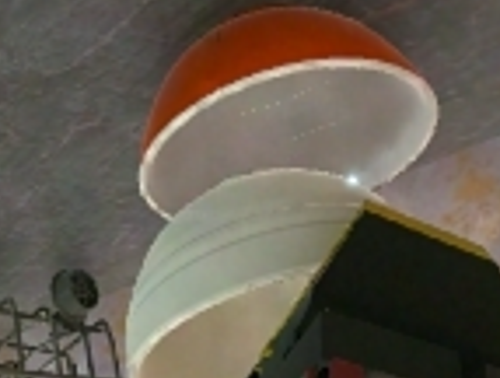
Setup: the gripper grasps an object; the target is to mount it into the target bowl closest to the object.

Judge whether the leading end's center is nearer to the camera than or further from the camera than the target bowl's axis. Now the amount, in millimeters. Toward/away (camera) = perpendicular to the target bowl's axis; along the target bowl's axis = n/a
Hard to tell from this view: somewhere between 1 mm further and 14 mm further. A closer look or another angle would help.
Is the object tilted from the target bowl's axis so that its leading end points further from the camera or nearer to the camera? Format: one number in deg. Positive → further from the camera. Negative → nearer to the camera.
11
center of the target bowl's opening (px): (294, 161)
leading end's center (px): (257, 210)
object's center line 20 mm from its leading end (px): (268, 252)
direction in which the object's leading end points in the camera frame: [-0.29, -0.80, 0.53]
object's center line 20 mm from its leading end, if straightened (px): (269, 257)
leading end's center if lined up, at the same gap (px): (301, 186)
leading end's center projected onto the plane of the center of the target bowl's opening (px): (250, 185)
